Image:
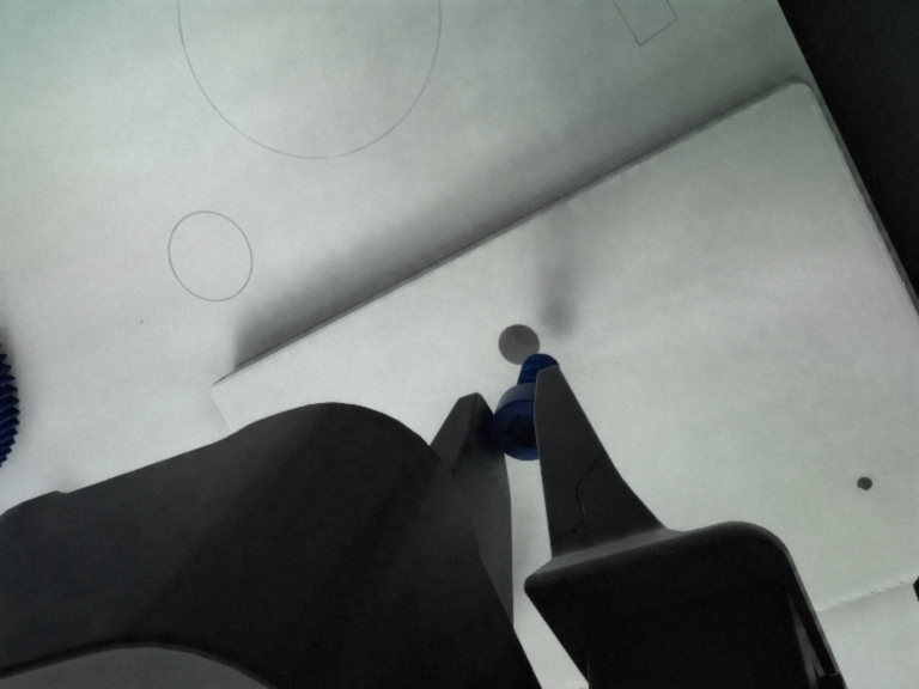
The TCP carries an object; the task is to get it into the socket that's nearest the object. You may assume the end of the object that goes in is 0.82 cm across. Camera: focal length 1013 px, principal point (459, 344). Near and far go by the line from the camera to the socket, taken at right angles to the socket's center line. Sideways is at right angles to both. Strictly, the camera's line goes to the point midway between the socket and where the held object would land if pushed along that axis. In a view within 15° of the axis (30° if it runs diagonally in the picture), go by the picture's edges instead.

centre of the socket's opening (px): (519, 344)
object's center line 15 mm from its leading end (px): (532, 400)
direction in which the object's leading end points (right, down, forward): [0.18, -0.36, 0.91]
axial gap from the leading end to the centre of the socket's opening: 8 mm
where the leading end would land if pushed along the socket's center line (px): (547, 358)
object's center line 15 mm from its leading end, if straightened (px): (528, 394)
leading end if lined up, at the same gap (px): (511, 356)
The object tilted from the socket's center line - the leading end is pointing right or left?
left
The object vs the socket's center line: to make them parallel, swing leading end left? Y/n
no
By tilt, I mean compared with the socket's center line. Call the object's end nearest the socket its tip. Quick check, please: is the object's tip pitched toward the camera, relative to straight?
Yes
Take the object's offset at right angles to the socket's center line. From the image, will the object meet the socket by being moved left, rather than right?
Yes
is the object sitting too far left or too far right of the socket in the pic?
too far right
